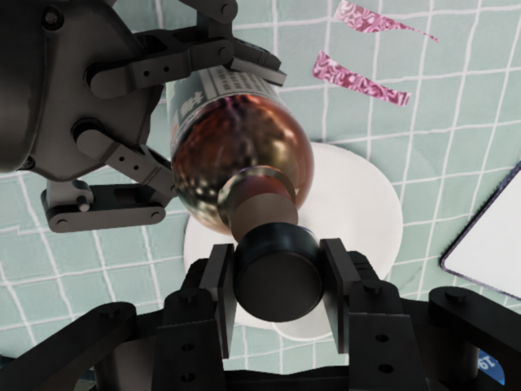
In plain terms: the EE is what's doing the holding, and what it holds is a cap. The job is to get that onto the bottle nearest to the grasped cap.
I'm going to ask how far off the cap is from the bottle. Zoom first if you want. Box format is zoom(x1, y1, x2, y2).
zoom(180, 170, 360, 350)
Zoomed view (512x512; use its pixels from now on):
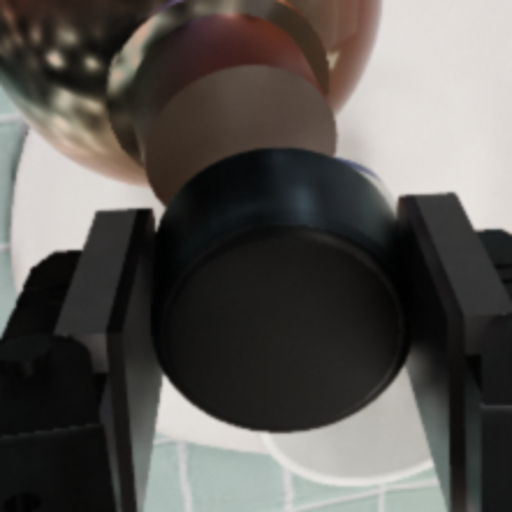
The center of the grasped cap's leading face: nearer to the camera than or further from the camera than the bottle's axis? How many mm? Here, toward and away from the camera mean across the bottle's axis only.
Further, 9.3 mm
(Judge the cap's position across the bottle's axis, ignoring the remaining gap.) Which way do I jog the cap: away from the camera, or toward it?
toward
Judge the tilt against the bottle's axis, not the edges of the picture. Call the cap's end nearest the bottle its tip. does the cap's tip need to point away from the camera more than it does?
no
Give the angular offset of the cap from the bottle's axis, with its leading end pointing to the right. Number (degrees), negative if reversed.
9
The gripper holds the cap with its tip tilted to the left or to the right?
The tip is tilted to the right.
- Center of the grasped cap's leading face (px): (277, 254)
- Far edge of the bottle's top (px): (269, 224)
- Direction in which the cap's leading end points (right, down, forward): [-0.01, -0.43, 0.90]
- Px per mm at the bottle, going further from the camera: 6.4
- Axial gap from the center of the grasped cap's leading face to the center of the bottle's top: 10.1 mm
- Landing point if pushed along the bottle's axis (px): (259, 206)
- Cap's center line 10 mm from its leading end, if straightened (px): (296, 306)
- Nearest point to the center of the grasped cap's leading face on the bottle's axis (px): (259, 197)
